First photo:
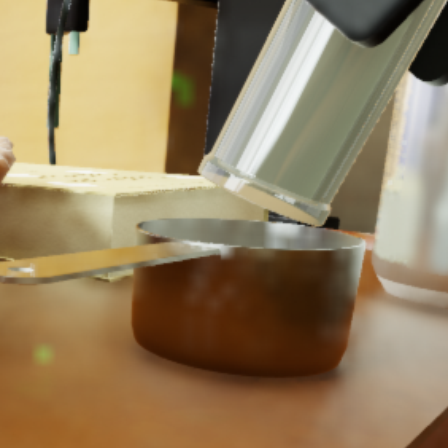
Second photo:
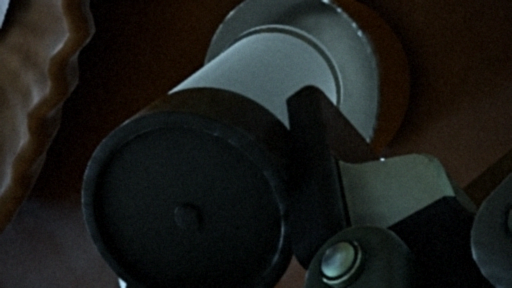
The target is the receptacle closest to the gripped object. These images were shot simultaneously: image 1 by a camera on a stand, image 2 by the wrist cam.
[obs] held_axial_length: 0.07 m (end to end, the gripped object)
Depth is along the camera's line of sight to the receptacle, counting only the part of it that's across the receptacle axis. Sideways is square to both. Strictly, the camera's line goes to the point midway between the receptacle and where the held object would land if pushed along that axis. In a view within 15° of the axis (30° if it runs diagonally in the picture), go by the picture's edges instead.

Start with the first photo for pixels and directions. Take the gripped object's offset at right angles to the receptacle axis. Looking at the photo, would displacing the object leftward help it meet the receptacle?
Yes

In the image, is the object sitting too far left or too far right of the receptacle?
Right

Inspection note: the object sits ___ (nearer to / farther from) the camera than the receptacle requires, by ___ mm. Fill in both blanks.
Farther from, 2.7 mm

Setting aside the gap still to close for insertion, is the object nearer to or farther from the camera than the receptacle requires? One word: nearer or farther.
farther

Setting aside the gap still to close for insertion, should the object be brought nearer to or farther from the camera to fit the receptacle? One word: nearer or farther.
nearer

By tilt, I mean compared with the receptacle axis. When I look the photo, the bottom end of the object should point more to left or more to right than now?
right

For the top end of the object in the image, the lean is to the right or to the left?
right

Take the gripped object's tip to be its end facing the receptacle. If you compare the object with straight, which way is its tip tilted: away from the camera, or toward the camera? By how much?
Away from the camera, 2 degrees
